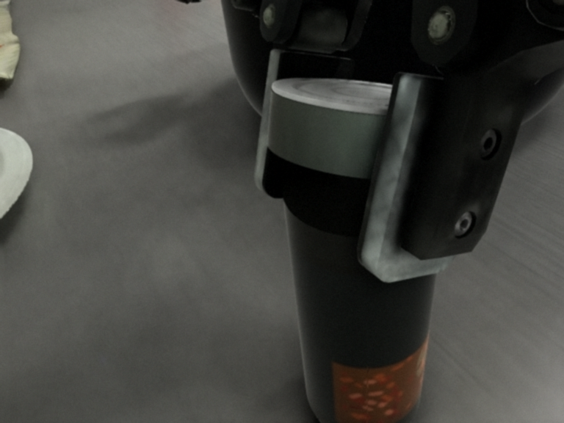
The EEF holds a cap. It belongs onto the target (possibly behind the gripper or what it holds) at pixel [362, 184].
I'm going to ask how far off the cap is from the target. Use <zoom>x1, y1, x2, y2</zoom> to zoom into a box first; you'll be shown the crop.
<zoom>210, 50, 510, 350</zoom>
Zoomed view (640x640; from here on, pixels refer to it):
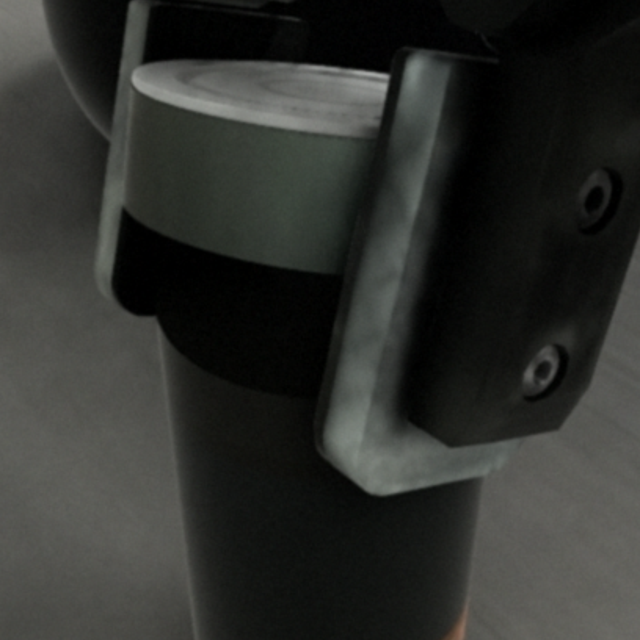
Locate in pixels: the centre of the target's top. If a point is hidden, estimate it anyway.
[326, 287]
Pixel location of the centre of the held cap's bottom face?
[312, 214]
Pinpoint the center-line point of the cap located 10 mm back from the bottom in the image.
[327, 119]
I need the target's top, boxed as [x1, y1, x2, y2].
[155, 202, 507, 398]
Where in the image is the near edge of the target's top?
[327, 400]
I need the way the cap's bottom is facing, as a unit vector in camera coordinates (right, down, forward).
[-0.09, 0.92, 0.38]
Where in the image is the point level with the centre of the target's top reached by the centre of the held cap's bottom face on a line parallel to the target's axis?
[312, 308]
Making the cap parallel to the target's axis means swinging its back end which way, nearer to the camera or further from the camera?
Nearer
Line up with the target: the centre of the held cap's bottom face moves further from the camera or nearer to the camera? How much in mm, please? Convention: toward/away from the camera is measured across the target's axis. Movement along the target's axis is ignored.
4 mm further
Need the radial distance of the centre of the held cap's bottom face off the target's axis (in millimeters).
4
